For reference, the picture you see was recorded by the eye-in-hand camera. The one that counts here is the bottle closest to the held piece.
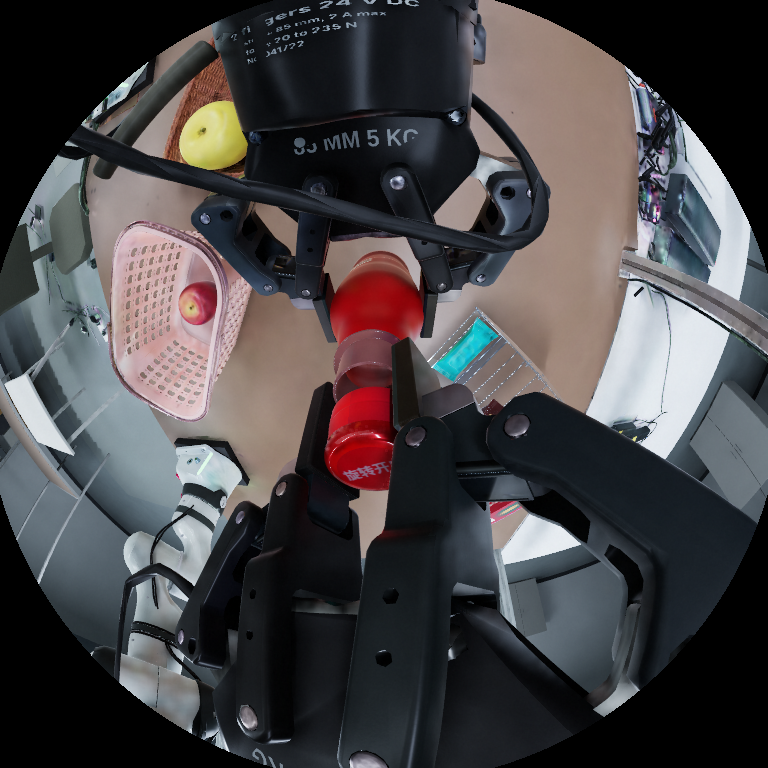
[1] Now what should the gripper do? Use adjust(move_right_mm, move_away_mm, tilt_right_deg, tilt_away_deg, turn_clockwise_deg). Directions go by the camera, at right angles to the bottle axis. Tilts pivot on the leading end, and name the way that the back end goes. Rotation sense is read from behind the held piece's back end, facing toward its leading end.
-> adjust(-2.3, -7.6, 0, -4, 0)
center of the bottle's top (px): [370, 395]
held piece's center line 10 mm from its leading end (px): [374, 444]
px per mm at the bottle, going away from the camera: 2.6
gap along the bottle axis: 3 mm
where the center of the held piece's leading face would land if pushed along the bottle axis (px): [376, 414]
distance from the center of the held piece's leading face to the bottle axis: 8 mm
